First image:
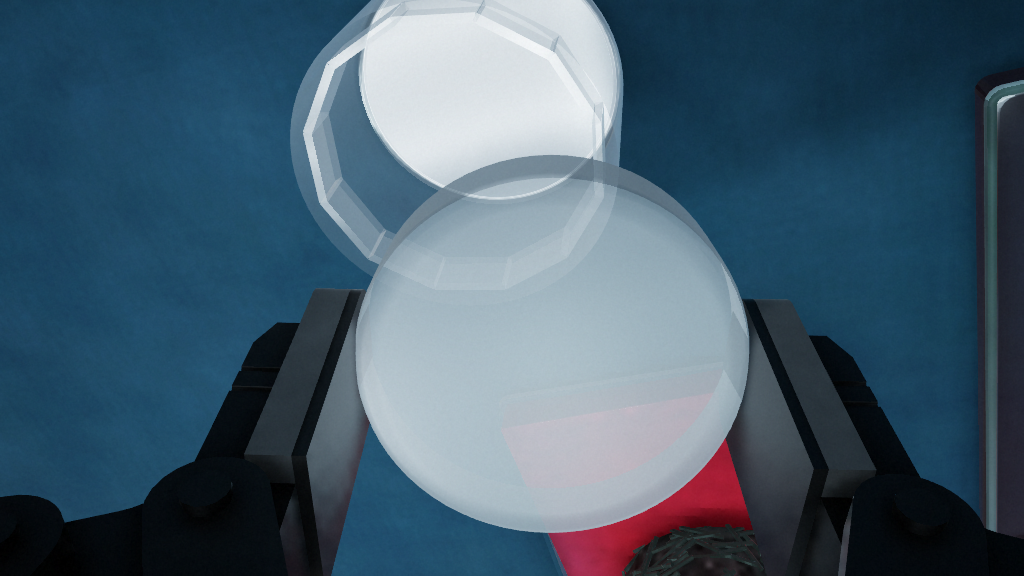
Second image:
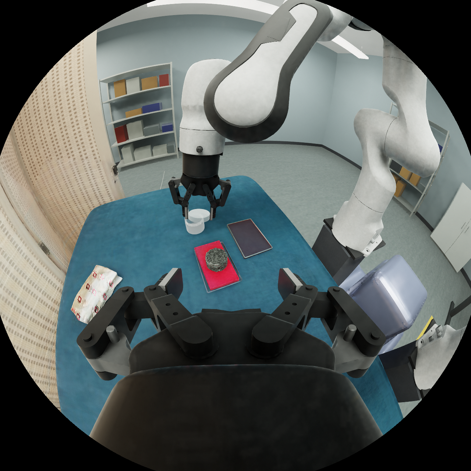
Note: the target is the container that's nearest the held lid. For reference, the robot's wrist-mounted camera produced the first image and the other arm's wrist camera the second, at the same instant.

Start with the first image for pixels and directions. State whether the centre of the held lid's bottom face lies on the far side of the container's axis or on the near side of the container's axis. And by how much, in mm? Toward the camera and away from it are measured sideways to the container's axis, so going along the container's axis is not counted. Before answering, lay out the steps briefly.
The first image: leading end at (549, 334), container at (453, 165)
The second image: leading end at (199, 217), container at (194, 218)
Let g be the gap along the axis, d the offset away from the first image's camera, and s the offset to the right in the first image
s ≈ 20.8 mm
In the first image it looks 17.0 mm out along the axis: 0.46 g + 0.87 d - 0.15 s = 17.0
In the second image it looks -0.2 mm out along the axis: 0.78 g - 0.57 d - 0.26 s = -0.2
Solving: g = 17.0 mm, d = 14.1 mm
Final answer: Far side, 14.1 mm

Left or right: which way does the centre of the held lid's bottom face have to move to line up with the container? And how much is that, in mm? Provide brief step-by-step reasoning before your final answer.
Leading end at (549, 334), container at (453, 165)
Gap along the axis ≈ 17.1 mm
Pushed straight on, it lands at (558, 273)
Its miss has a component of 129.4 px right
Scale that way ≈ 6.22 px/mm
Offset = 129.4 / 6.22 = 20.8 mm
Final answer: Left, 20.8 mm

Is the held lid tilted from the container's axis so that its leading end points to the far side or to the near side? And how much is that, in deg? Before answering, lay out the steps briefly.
If it were straight, the held lid would be seen about 37° from end-on
It's seen about 24° from end-on
Its back end leans 37 - 24 = 13° to the near side, so its leading end points to the far side
Final answer: Far side, 13°

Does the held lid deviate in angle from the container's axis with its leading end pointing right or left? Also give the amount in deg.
Left, 3°
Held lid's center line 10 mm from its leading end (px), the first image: (550, 363)
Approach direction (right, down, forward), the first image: [0.13, -0.55, 0.83]
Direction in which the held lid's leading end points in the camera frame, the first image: [0.02, -0.35, 0.93]
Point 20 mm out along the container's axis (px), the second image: (193, 212)
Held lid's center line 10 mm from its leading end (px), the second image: (199, 213)
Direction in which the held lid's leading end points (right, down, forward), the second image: [-0.12, 0.84, 0.53]
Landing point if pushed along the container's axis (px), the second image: (199, 222)

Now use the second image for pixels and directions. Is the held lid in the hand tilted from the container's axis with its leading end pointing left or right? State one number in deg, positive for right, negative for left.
-8
